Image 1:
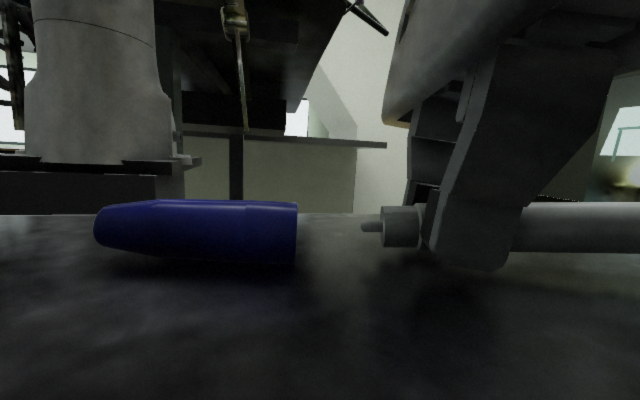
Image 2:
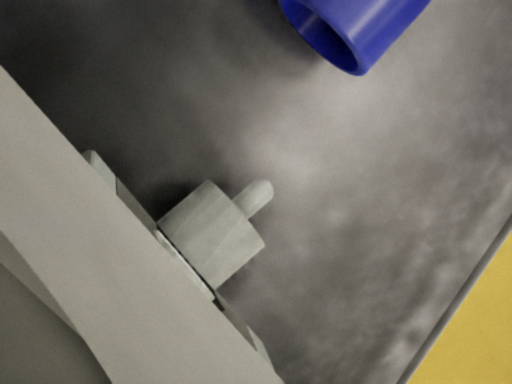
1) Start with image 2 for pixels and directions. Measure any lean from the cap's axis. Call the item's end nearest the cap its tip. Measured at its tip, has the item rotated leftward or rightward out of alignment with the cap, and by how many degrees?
Rightward, 8°

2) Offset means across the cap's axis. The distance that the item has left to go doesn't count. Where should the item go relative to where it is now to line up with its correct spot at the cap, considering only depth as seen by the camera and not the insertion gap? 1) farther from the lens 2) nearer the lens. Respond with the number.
2

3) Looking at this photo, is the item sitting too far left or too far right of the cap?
It's sitting too far right.

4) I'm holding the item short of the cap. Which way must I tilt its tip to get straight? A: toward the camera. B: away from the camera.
A

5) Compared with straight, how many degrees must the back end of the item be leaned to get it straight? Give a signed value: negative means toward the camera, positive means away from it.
+9°

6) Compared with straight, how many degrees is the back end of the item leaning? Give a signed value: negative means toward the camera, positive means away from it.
-9°
